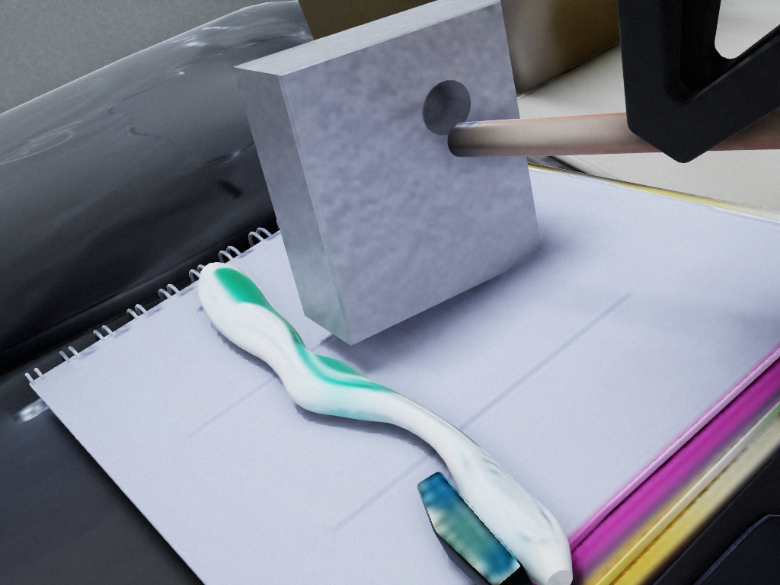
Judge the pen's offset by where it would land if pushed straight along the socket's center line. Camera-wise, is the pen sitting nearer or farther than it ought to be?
farther
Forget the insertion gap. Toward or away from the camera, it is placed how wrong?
Too far away from the camera
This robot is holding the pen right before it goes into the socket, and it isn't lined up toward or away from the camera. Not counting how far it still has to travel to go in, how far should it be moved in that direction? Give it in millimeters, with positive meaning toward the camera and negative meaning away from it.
+3.8 mm
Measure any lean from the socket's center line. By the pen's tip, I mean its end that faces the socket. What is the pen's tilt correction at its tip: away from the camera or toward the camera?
The tip needs 10° away from the camera.
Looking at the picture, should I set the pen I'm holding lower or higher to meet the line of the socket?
higher
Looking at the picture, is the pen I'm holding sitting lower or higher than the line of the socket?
lower
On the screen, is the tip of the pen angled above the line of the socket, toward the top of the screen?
No
